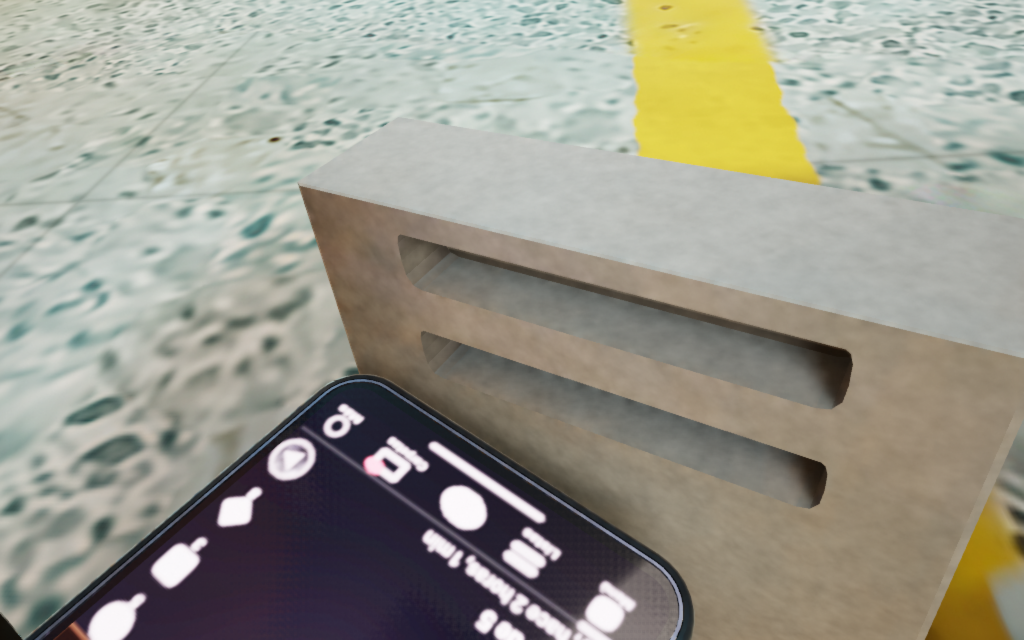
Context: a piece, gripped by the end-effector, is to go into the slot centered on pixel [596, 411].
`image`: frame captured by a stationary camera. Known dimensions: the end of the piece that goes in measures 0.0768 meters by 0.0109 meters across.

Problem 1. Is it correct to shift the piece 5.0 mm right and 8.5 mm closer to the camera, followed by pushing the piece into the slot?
No. Tilt the piece's back end 4° right and 5° closer to the camera, pivoting on its leading end. Twist it 10° counterclockwise, as seen from its back end. Then make that move, and slide it straight in.
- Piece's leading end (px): (516, 472)
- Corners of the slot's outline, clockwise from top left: (418, 329), (830, 465), (818, 514), (428, 372)
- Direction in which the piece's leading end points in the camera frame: [0.61, -0.58, 0.54]
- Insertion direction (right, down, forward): [0.53, -0.57, 0.63]
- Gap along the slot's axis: 14.6 mm
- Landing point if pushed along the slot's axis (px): (557, 417)
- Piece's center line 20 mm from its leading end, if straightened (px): (450, 561)
